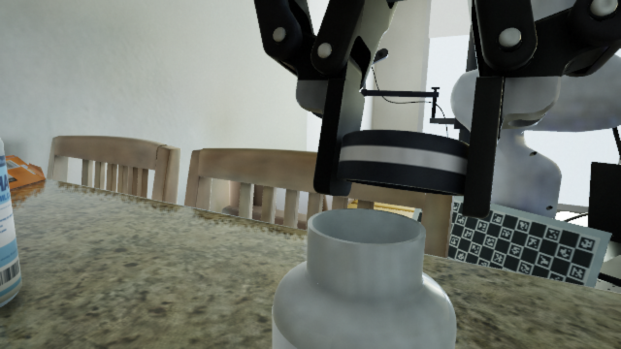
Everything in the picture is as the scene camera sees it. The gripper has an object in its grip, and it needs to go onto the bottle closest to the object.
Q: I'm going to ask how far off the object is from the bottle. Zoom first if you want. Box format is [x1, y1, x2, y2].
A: [260, 80, 510, 330]
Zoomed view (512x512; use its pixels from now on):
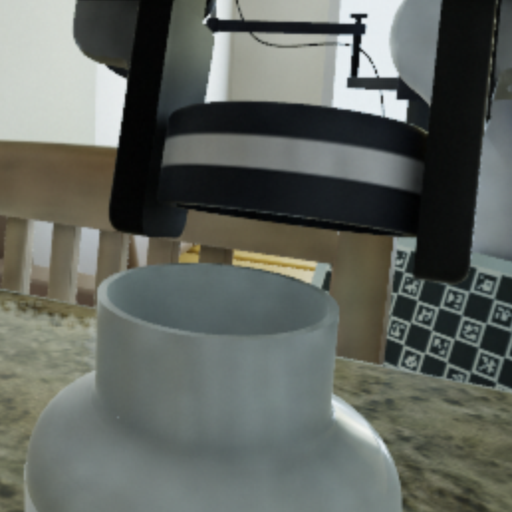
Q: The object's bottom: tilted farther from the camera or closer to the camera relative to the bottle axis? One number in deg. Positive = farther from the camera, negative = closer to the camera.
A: -13
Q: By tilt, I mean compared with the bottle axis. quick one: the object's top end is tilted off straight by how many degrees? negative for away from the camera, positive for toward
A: -13°
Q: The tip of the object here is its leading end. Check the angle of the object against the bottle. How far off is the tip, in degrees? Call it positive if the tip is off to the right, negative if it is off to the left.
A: -4°
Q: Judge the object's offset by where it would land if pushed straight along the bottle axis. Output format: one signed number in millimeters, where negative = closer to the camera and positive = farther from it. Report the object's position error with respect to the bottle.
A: 17.5
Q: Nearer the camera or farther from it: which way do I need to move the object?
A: Nearer the camera.
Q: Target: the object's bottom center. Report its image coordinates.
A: (284, 220)
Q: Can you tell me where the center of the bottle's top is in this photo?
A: (215, 294)
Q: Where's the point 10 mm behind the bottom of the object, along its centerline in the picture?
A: (292, 155)
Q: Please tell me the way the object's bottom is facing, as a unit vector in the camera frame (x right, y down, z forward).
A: [-0.14, 0.99, -0.04]
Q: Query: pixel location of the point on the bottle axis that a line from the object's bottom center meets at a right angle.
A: (217, 241)
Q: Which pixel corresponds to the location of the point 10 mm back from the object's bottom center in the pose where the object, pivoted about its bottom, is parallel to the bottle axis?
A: (288, 155)
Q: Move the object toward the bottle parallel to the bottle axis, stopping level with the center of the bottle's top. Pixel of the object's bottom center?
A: (280, 265)
